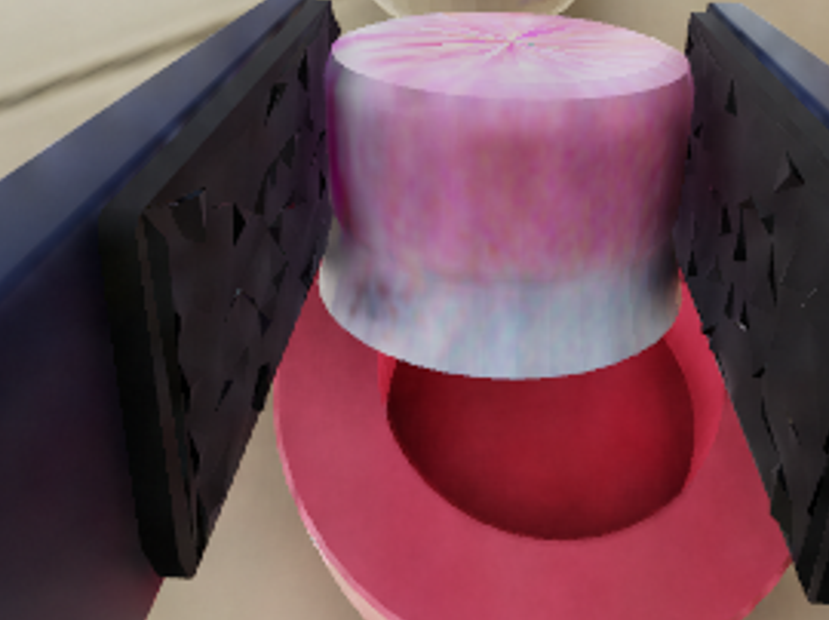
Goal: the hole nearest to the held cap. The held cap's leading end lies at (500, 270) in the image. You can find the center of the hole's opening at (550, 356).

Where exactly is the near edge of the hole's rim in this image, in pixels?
(529, 538)
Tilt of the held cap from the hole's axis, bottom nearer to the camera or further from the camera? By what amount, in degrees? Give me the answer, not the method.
Nearer, 30.2 deg
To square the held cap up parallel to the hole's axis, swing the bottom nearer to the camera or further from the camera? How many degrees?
Further, 30.2 deg
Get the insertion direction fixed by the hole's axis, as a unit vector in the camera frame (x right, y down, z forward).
[-0.02, 0.63, 0.78]
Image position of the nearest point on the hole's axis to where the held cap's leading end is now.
(562, 293)
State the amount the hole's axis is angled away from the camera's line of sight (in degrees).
25.8 deg
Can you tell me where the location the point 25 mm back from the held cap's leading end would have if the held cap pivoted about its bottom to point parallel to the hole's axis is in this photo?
(511, 117)
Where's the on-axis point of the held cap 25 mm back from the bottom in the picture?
(511, 44)
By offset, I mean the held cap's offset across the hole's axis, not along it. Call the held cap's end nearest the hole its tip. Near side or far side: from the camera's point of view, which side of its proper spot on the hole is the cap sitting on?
Far side
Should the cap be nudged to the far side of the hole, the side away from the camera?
No
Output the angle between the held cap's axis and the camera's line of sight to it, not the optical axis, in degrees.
61.4 deg
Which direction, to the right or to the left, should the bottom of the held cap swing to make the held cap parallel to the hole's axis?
Left
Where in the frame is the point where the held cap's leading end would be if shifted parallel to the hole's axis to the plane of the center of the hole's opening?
(495, 335)
